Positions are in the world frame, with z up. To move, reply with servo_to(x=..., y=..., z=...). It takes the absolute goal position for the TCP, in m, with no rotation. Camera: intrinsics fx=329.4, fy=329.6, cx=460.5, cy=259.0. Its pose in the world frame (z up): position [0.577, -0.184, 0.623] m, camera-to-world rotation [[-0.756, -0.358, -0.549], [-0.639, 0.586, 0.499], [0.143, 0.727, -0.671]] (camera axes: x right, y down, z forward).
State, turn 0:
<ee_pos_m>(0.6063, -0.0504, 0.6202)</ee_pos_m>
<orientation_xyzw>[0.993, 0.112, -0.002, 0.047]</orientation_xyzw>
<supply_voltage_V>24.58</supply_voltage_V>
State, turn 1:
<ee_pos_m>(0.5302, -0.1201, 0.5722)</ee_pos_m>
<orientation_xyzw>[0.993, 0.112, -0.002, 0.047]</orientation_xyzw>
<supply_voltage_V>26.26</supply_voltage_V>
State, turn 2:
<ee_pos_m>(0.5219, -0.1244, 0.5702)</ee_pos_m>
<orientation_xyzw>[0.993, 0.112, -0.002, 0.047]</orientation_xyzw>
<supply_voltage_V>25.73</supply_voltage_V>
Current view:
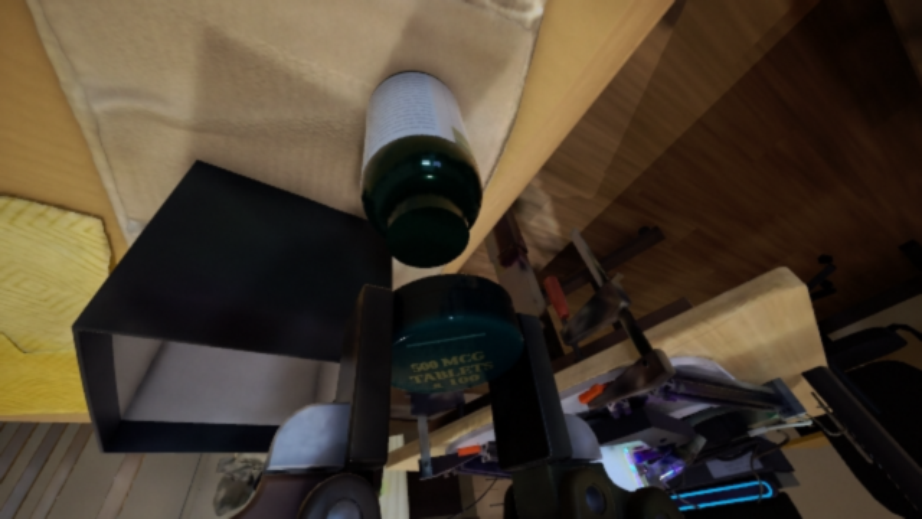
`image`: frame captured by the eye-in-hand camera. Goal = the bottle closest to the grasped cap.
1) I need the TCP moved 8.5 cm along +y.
servo_to(x=0.5219, y=-0.0394, z=0.5702)
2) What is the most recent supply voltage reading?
25.73 V
